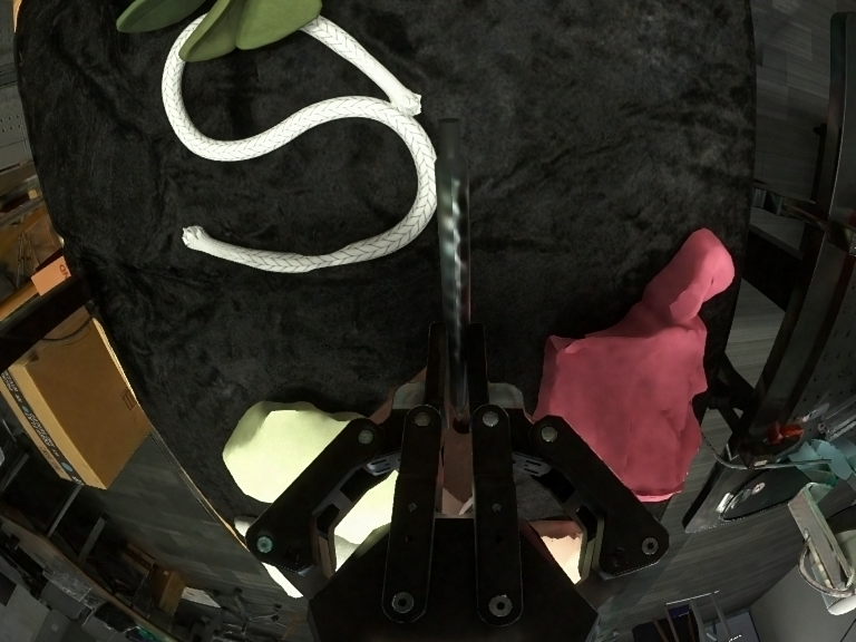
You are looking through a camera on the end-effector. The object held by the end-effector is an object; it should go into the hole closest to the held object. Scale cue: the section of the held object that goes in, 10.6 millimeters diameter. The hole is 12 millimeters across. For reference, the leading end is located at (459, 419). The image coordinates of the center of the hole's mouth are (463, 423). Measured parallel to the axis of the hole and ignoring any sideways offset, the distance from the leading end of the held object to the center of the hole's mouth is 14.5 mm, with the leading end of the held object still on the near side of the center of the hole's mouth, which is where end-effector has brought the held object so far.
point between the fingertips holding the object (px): (457, 336)
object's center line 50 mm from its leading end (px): (458, 352)
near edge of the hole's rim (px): (461, 433)
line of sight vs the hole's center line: 23 degrees
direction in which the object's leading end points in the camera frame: [0.07, 0.73, 0.68]
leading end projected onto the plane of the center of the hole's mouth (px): (457, 430)
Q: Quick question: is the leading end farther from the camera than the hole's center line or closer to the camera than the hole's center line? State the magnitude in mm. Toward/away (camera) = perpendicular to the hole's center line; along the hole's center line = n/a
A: closer, 4.4 mm
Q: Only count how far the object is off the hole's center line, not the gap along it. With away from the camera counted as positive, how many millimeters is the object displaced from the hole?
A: -4.4 mm
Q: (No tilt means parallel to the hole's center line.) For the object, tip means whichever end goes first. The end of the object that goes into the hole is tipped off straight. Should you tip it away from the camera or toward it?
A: away
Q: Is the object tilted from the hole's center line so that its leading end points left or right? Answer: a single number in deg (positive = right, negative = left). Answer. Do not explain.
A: 8
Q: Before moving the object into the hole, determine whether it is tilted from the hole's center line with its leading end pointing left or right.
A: right
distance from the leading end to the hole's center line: 5.1 mm
